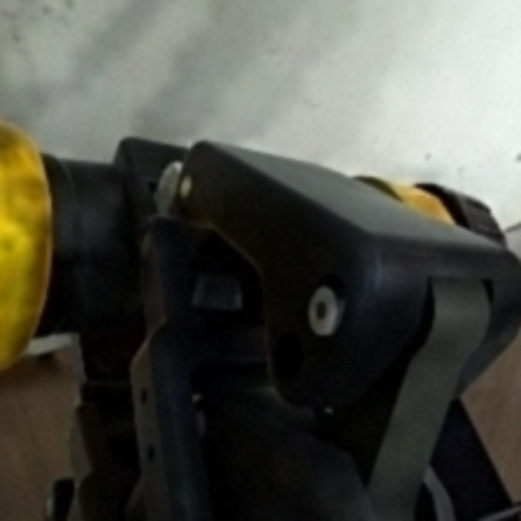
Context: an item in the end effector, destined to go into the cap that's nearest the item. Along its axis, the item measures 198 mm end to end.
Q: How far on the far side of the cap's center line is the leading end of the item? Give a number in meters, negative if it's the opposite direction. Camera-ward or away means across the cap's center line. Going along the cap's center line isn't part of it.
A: -0.0024

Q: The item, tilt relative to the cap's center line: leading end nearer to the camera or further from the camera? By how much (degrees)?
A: 3° further

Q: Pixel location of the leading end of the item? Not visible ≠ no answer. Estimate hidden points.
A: [407, 249]

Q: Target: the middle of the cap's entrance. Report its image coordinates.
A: [417, 251]

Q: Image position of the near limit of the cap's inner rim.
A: [468, 257]

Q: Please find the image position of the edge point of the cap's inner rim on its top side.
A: [424, 188]

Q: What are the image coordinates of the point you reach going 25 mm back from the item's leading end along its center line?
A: [359, 249]

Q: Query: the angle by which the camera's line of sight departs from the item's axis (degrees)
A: 40

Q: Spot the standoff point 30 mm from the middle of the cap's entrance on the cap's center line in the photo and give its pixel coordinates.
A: [358, 243]

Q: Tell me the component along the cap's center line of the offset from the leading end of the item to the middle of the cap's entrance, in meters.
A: 0.0081

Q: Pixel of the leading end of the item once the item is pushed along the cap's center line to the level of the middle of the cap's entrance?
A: [422, 251]

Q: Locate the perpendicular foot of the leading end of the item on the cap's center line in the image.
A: [402, 249]
